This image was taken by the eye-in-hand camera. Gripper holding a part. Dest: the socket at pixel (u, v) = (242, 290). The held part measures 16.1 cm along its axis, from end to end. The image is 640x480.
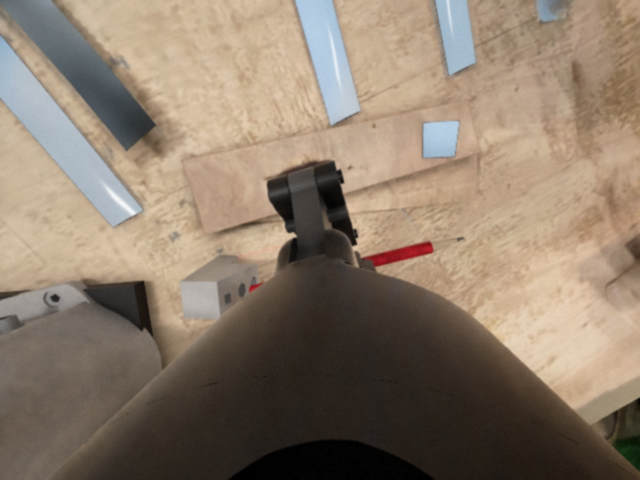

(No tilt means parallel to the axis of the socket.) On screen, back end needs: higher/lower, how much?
Lower, 14°
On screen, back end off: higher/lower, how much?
Higher, 14°
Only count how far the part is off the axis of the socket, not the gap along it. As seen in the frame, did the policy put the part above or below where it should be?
Below
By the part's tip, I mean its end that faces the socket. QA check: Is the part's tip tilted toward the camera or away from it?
The tip is tilted 3° toward the camera.
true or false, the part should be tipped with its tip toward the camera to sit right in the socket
false
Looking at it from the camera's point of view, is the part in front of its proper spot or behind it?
front
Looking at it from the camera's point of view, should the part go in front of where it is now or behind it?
behind
